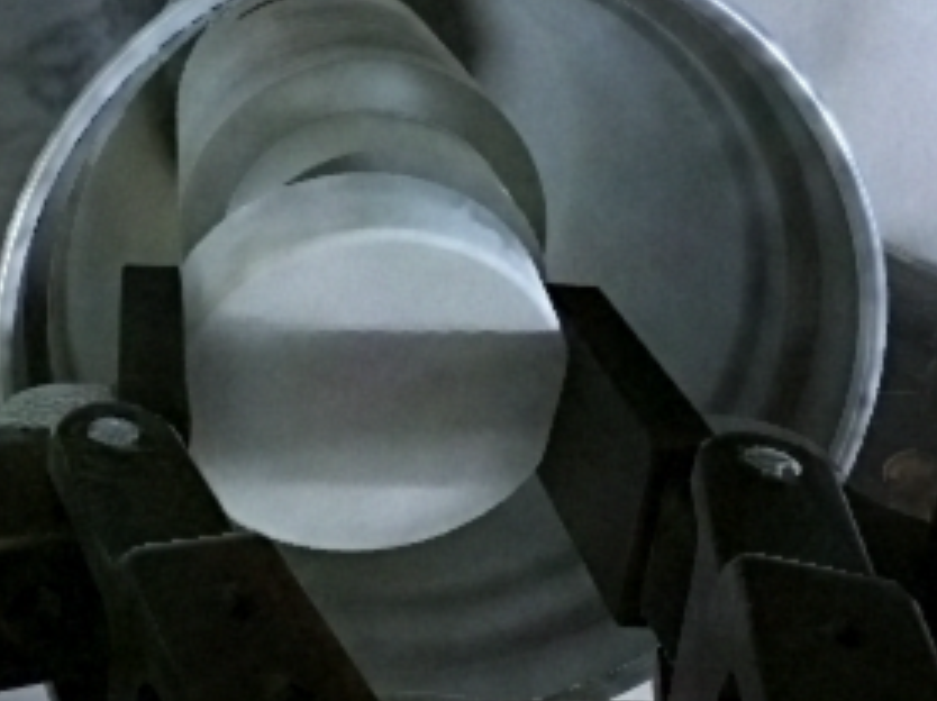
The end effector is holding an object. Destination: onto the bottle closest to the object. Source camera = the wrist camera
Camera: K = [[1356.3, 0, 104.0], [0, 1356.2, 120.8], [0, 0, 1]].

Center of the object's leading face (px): (349, 336)
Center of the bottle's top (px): (384, 302)
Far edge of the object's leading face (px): (397, 474)
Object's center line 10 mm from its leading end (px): (362, 388)
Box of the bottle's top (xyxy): [222, 148, 549, 447]
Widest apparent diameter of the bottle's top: 327 px
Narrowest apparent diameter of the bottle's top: 295 px
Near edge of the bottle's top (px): (336, 155)
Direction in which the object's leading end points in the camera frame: [0.01, -0.46, 0.89]
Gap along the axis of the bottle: 6 mm
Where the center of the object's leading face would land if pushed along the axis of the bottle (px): (343, 316)
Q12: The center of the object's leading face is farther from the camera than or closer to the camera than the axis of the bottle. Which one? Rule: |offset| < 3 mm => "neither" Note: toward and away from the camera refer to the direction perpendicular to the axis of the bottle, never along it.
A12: neither
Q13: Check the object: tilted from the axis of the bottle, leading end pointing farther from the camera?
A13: No
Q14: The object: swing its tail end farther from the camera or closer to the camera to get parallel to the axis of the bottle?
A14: Closer
